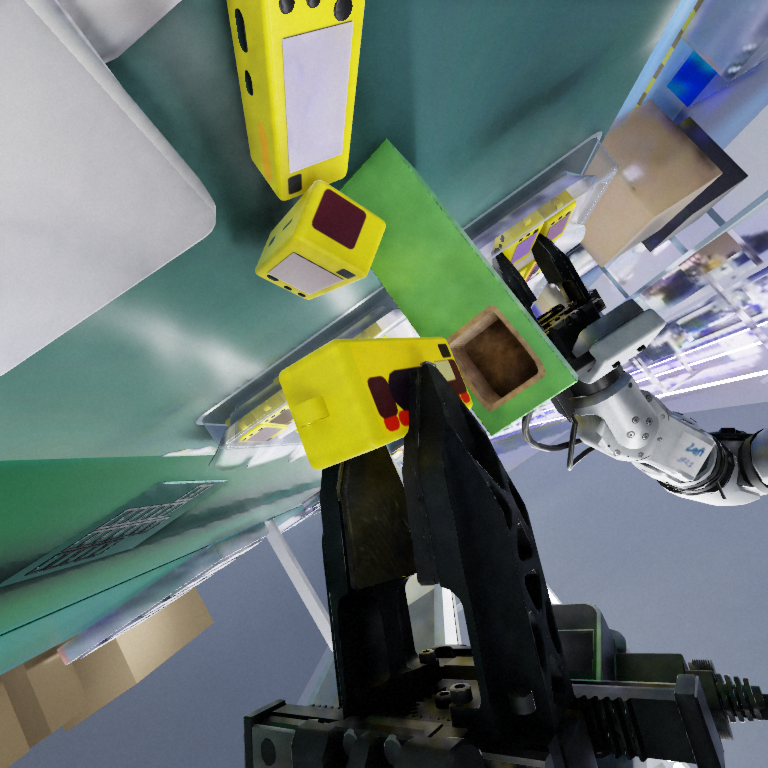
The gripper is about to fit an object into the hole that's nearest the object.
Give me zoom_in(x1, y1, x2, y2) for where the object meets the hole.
zoom_in(200, 180, 590, 570)
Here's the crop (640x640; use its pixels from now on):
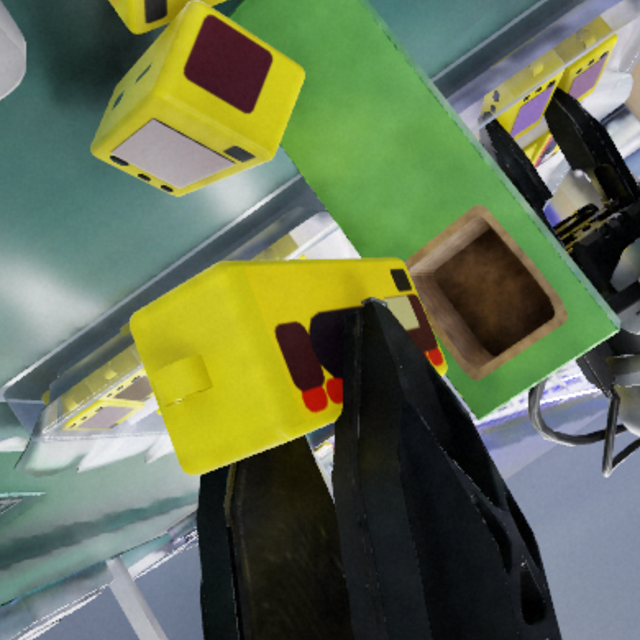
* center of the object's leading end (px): x=387, y=330
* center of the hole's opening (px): x=478, y=292
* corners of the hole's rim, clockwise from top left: x=402, y=274, x=482, y=211, x=561, y=312, x=473, y=372
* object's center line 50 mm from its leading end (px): x=244, y=363
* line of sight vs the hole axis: 11 degrees
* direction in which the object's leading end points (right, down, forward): [0.53, -0.10, 0.84]

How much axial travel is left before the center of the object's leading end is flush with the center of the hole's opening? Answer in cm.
Unclear when looking along the axis: probably 1.30 to 3.10 cm. A side view would help.
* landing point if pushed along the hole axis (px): x=415, y=324
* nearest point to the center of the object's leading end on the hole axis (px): x=457, y=295

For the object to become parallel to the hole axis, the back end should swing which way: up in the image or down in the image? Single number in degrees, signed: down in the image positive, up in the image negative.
-2

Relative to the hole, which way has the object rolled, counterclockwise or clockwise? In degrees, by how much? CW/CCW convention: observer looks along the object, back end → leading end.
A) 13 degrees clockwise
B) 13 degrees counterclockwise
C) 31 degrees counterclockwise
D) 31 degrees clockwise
A

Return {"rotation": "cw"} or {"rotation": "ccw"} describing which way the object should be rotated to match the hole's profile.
{"rotation": "ccw"}

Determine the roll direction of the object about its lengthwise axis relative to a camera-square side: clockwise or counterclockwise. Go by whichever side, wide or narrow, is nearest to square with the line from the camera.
counterclockwise

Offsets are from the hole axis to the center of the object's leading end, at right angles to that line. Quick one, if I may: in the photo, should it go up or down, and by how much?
Up, 7.6 mm

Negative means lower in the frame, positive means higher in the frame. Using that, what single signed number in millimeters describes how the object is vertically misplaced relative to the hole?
-7.6 mm

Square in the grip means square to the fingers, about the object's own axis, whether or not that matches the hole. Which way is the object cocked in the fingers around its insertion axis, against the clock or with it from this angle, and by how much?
Against the clock, 3°

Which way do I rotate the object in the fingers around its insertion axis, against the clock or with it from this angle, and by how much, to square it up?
With the clock, 3°
